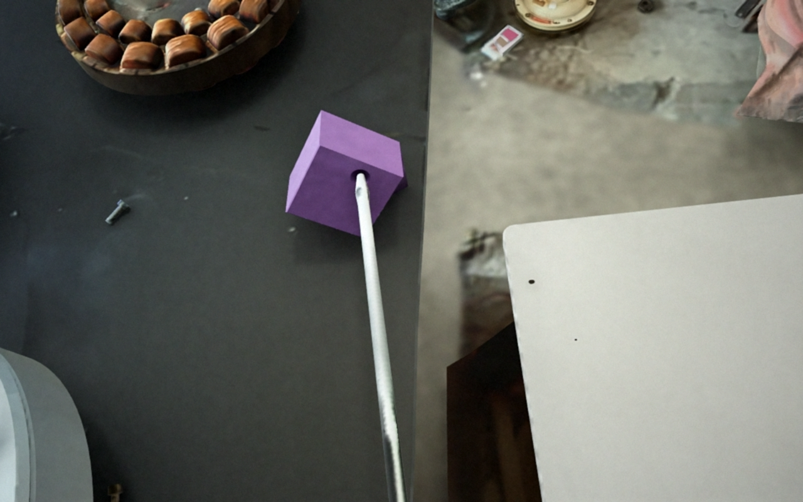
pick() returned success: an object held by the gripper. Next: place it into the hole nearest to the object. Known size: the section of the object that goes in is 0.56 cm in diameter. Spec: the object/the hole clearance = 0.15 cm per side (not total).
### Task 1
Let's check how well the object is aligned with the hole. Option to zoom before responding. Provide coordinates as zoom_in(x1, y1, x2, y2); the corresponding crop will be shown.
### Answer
zoom_in(320, 110, 420, 210)
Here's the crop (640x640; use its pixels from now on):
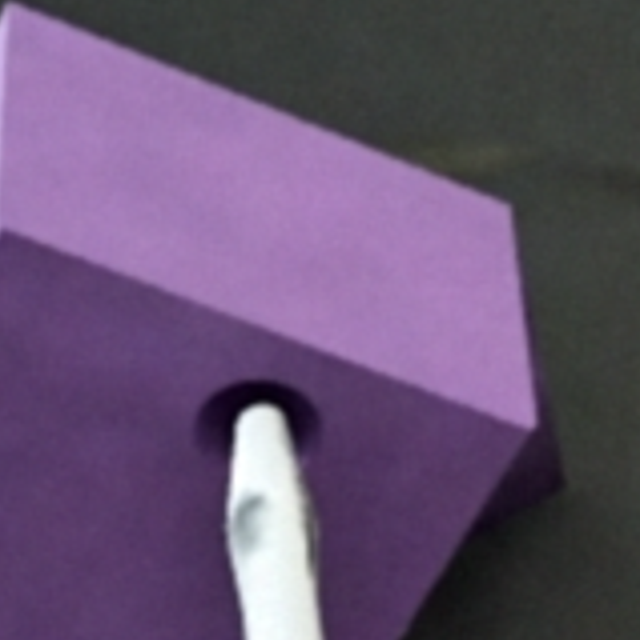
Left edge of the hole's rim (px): (193, 432)
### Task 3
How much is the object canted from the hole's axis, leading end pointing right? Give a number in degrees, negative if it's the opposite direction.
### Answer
-3
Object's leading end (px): (262, 425)
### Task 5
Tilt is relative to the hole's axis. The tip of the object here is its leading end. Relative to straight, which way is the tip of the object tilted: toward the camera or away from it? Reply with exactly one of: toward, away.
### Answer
away
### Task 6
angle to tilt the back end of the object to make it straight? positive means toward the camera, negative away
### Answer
-2°
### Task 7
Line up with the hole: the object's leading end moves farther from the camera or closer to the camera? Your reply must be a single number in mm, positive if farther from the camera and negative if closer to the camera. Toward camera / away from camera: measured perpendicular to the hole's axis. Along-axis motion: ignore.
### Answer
3.5
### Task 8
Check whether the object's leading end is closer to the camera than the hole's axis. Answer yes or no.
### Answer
Yes
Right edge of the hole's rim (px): (323, 430)
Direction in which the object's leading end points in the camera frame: [-0.12, -0.67, 0.73]
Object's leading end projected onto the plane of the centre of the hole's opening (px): (260, 388)
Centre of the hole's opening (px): (258, 431)
